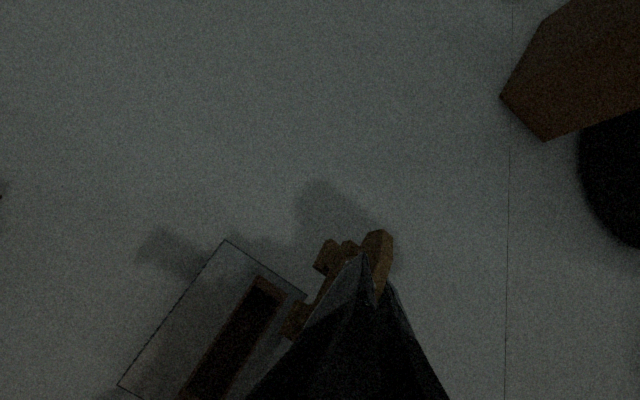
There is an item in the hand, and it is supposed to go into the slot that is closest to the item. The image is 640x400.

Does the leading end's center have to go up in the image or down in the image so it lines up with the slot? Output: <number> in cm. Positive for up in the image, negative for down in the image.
-2.38

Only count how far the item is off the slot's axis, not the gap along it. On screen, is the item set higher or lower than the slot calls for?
higher

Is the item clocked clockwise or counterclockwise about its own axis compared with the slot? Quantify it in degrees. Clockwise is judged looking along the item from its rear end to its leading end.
1.3° counterclockwise

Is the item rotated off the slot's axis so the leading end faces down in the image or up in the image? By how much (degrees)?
3.4° down

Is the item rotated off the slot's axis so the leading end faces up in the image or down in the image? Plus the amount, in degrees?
3.4° down

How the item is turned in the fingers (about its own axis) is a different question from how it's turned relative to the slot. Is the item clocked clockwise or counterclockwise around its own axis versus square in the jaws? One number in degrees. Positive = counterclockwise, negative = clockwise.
-1.2

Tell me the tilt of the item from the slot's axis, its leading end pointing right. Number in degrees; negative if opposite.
-10.1
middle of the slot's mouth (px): (235, 342)
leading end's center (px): (313, 289)
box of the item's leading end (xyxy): [277, 239, 342, 345]
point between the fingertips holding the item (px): (359, 268)
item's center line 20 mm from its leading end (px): (337, 288)
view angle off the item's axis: 28.8°
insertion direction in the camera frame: [-0.34, 0.19, 0.92]
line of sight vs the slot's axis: 13.3°

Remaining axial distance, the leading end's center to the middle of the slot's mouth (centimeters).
Can't tell exactly when looking along the axis: about 1.00 to 2.70 cm. A look from the side would settle it.
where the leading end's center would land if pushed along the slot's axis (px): (301, 286)
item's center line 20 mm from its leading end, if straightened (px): (329, 292)
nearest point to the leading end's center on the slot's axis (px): (240, 352)
